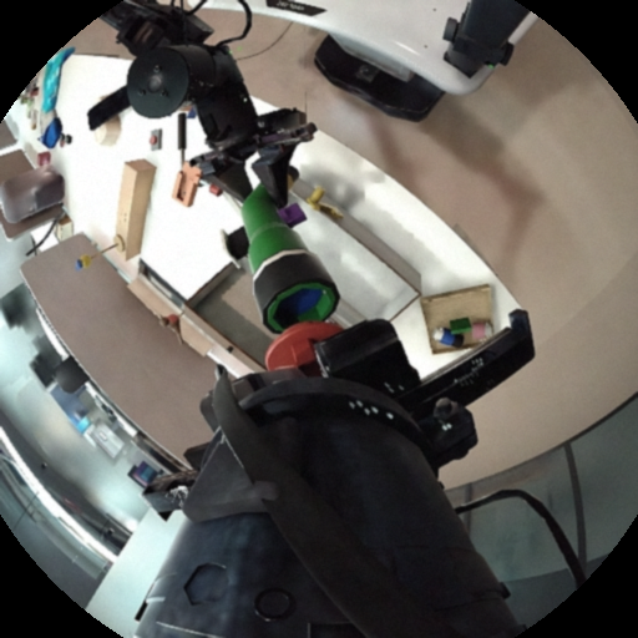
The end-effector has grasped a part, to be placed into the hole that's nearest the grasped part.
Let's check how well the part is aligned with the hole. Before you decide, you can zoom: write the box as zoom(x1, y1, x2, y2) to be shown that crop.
zoom(220, 260, 380, 420)
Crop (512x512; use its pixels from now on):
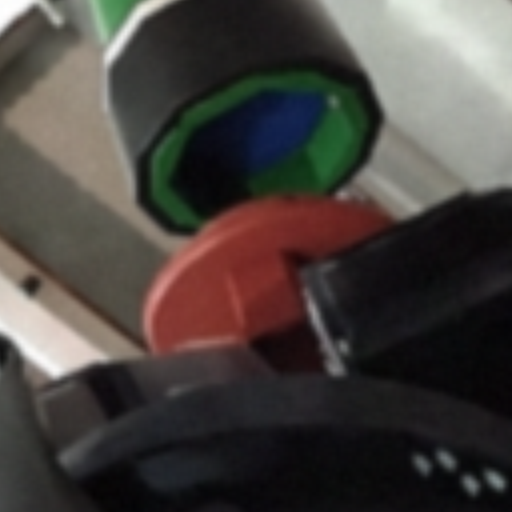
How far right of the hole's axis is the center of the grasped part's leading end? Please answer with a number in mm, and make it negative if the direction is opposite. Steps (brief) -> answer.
Leading end at (270, 259), hole at (262, 159)
Gap along the axis ≈ 25.1 mm
Pushed straight in, it lands at (233, 172)
Its miss has a component of 31.6 px left
Scale that way ≈ 4.35 px/mm
Offset = 31.6 / 4.35 = 7.3 mm
So: -7.3
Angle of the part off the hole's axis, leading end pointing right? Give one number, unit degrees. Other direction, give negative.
3
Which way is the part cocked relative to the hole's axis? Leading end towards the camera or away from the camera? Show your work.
If it were straight, the part would be seen about 59° from end-on
It's seen about 52° from end-on
Its rear end leans 59 - 52 = 7° towards the camera, so its leading end points away from the camera
So: away
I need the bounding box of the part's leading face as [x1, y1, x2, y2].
[176, 189, 360, 319]
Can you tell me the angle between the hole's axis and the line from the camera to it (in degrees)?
53°
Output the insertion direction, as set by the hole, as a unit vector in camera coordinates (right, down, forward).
[-0.37, -0.75, 0.56]
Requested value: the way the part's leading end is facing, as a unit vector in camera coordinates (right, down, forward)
[-0.30, -0.68, 0.67]
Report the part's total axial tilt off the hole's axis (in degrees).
8°
